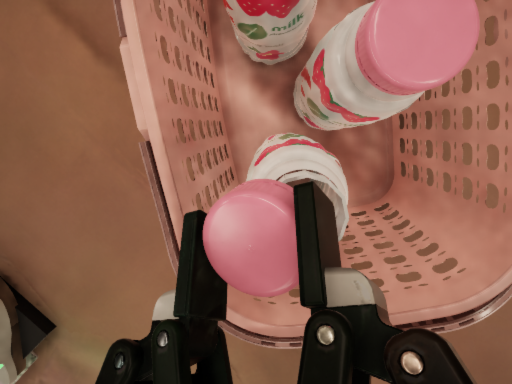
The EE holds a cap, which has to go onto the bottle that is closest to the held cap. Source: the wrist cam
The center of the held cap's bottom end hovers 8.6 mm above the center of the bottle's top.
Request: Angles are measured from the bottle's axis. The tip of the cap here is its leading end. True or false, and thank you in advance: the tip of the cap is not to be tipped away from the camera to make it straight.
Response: False
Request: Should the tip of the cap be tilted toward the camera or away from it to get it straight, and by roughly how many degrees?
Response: Away from the camera, 5°
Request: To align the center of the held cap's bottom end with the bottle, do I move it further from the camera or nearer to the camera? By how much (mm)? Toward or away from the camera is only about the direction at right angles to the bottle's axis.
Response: Nearer, 0.7 mm
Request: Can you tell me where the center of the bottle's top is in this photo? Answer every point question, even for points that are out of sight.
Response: (305, 216)
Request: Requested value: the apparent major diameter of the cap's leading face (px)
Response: 106 px
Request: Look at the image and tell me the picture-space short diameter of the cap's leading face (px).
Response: 90 px
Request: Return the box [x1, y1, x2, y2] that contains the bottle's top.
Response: [263, 174, 348, 257]
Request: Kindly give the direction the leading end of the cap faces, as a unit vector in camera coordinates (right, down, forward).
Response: [0.36, -0.29, 0.88]
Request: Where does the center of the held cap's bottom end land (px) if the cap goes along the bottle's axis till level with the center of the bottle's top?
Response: (267, 223)
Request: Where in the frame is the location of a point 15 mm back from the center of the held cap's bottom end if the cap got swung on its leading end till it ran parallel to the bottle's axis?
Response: (266, 242)
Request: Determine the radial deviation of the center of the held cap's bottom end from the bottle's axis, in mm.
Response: 15.5 mm
